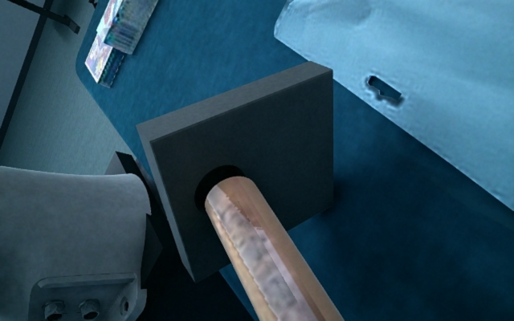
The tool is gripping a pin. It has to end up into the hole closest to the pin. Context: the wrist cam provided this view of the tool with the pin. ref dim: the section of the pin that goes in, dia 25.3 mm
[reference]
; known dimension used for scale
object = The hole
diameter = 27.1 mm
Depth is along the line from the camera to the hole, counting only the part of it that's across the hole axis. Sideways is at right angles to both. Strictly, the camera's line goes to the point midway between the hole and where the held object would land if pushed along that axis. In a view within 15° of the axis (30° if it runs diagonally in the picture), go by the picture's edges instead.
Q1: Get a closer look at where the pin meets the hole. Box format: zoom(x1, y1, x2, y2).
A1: zoom(140, 100, 350, 310)
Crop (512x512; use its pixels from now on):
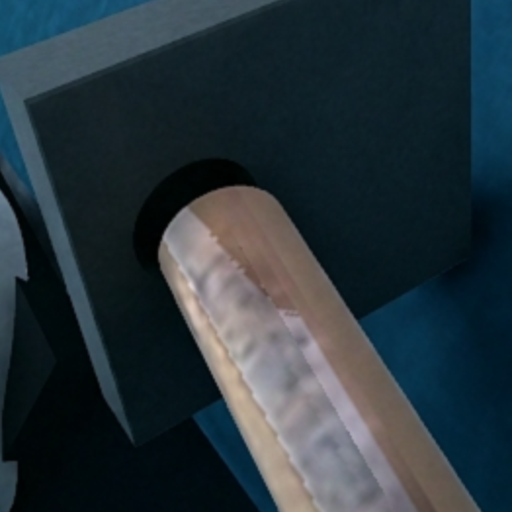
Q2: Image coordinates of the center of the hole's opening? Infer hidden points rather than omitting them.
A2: (198, 222)
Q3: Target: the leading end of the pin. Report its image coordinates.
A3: (217, 231)
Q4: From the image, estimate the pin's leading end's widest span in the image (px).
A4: 129
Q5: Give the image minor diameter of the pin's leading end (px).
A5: 82
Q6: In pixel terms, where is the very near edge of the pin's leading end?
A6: (186, 199)
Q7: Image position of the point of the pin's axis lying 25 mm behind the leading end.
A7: (273, 328)
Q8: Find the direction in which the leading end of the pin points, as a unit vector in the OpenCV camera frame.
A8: [-0.43, -0.61, 0.67]
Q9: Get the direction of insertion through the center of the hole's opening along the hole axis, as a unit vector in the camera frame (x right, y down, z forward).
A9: [-0.53, -0.43, 0.73]
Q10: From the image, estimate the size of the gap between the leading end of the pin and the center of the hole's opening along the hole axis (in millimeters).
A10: 3
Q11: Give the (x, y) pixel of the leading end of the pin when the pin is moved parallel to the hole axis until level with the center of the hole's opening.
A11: (209, 221)
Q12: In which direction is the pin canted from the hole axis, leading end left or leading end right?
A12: right
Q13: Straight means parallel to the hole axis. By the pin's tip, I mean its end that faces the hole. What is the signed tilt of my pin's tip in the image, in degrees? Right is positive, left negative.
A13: 11°
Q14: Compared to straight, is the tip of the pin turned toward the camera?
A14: Yes
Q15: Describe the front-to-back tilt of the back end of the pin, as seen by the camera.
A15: Leaning away from the camera
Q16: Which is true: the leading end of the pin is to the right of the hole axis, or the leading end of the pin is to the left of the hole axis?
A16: right
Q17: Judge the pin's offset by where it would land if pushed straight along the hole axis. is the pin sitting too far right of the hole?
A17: yes
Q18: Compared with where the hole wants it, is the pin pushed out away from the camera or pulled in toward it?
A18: Pushed out
